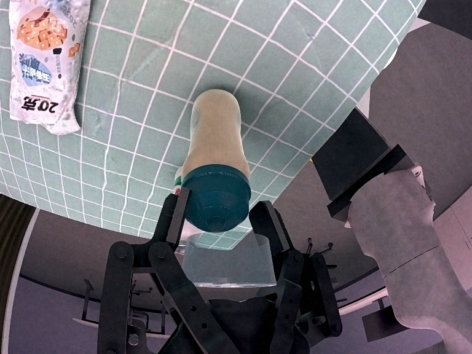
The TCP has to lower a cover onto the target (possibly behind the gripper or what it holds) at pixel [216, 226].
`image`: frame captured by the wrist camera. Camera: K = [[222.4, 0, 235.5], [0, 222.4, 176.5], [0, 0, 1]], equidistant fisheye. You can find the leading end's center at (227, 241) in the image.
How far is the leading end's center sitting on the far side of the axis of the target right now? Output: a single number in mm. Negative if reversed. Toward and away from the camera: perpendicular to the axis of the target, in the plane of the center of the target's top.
0.1

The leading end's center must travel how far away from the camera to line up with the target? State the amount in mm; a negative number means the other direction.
-0.1

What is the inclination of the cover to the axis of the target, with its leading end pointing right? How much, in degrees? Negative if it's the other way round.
4

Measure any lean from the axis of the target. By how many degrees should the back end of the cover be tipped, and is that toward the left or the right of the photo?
4°, toward the right.

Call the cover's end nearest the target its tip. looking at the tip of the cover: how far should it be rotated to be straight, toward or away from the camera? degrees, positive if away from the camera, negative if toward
+15°

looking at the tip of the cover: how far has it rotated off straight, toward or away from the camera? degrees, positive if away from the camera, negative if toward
-15°
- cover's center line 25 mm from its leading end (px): (227, 284)
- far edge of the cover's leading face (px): (227, 249)
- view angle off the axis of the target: 58 degrees
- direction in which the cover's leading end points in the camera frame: [-0.01, -0.87, 0.49]
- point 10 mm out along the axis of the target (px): (216, 241)
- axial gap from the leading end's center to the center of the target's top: 10.7 mm
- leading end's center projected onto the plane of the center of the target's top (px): (226, 226)
